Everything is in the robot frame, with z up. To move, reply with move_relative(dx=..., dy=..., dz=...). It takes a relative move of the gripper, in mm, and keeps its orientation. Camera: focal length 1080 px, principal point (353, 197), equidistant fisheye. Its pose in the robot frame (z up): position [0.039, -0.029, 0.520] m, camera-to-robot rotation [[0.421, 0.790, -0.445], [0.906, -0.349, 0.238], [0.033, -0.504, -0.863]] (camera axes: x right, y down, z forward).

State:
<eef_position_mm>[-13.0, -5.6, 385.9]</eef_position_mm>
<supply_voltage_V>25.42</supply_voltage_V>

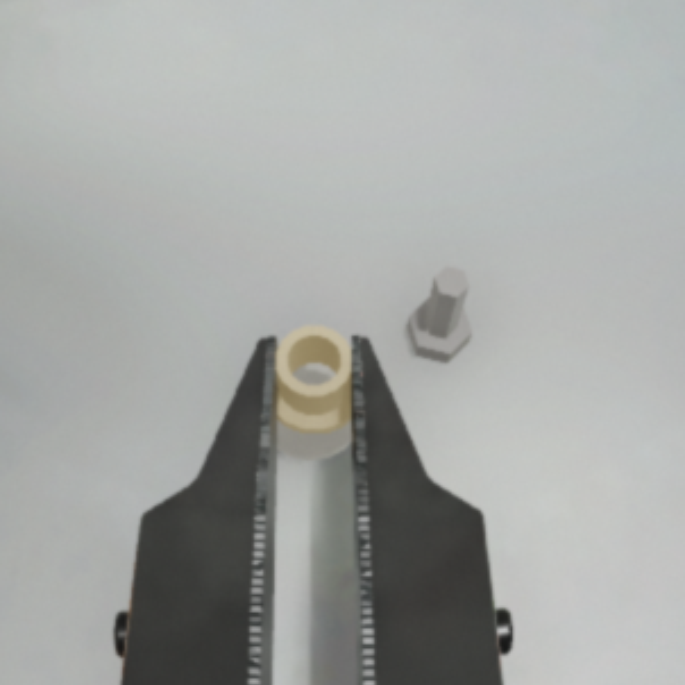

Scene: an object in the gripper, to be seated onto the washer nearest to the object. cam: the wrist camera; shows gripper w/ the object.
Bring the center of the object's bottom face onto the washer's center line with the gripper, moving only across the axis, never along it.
move_relative(dx=-2.3, dy=0.3, dz=0.0)
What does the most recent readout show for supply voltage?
25.42 V
